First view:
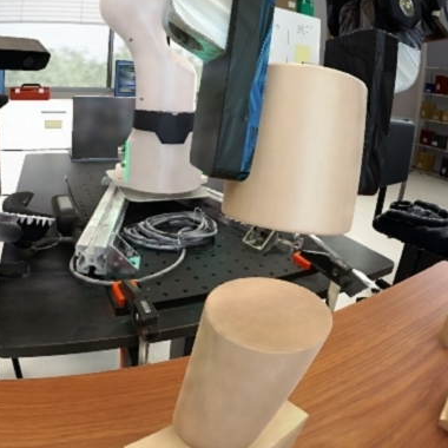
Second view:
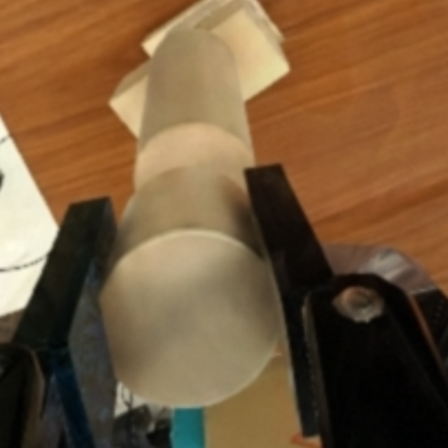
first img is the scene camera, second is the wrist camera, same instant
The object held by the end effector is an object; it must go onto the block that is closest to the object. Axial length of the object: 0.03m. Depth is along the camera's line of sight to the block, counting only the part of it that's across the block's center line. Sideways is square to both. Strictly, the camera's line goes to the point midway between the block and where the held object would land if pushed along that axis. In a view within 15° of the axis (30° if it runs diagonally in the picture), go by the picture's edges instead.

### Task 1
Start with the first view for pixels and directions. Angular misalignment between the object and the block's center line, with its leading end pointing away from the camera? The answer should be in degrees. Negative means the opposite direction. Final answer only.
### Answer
-10.7
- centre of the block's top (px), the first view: [269, 308]
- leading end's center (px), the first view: [286, 220]
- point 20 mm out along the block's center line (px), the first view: [285, 231]
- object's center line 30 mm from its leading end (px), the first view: [302, 82]
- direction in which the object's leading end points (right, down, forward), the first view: [-0.12, 0.99, 0.04]
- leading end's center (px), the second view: [189, 232]
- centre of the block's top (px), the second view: [195, 180]
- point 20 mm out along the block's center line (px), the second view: [190, 228]
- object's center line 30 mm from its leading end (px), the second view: [189, 320]
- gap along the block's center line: 22 mm
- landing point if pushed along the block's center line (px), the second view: [194, 178]
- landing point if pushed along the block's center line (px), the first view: [269, 306]
